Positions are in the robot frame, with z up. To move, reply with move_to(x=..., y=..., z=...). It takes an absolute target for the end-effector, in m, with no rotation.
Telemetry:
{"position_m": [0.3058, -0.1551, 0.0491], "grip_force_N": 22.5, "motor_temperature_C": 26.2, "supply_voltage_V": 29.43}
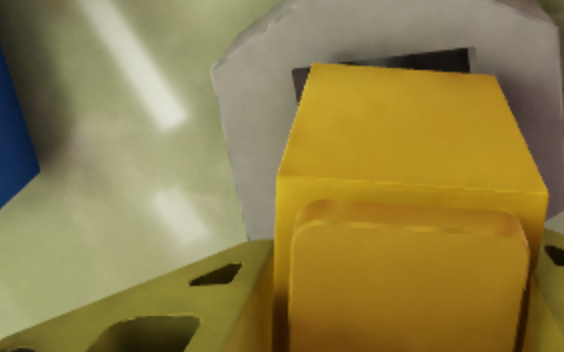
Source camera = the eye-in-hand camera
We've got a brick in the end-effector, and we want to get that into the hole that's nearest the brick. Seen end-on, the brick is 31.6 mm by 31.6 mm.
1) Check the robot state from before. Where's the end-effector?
[0.3058, -0.1551, 0.0491]

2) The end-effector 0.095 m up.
move_to(x=0.3058, y=-0.1551, z=0.1441)

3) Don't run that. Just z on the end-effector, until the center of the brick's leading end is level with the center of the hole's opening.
move_to(x=0.3058, y=-0.1551, z=0.0459)
